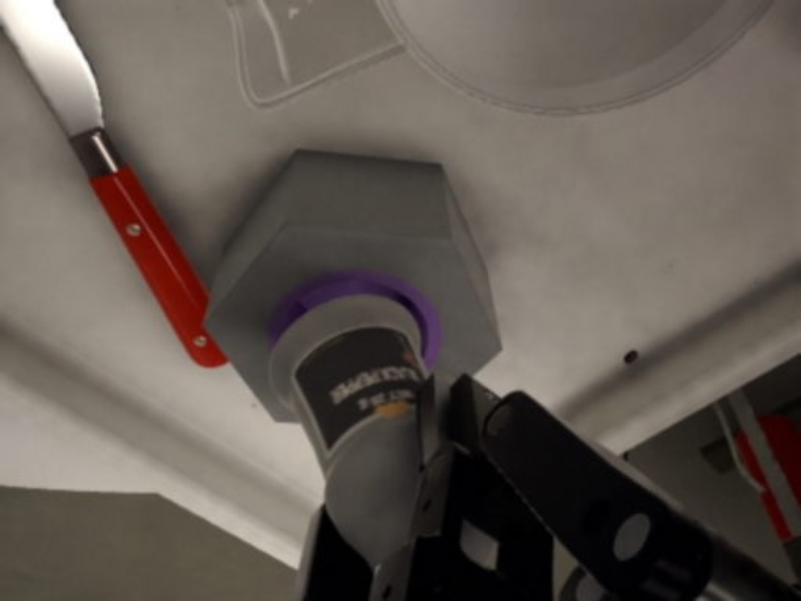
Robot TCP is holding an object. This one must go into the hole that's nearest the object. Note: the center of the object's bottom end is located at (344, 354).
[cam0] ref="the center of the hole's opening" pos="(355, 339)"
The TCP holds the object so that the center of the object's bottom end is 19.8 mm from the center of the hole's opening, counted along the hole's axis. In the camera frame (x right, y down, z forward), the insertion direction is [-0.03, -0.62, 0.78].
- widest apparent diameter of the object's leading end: 156 px
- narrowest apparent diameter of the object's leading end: 106 px
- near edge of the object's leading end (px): (347, 294)
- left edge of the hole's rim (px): (281, 337)
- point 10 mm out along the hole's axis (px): (354, 361)
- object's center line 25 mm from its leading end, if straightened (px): (342, 419)
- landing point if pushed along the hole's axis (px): (346, 310)

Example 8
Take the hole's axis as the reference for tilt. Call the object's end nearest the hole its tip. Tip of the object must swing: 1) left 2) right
2

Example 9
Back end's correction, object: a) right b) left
b

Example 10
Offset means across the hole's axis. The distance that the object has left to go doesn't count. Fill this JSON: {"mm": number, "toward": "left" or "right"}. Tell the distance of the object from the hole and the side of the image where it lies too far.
{"mm": 3.0, "toward": "left"}

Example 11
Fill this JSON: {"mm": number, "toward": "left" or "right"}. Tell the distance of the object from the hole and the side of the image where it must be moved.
{"mm": 3.0, "toward": "right"}

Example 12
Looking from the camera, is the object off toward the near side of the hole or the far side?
Near side

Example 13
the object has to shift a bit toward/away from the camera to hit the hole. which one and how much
away, 11.5 mm
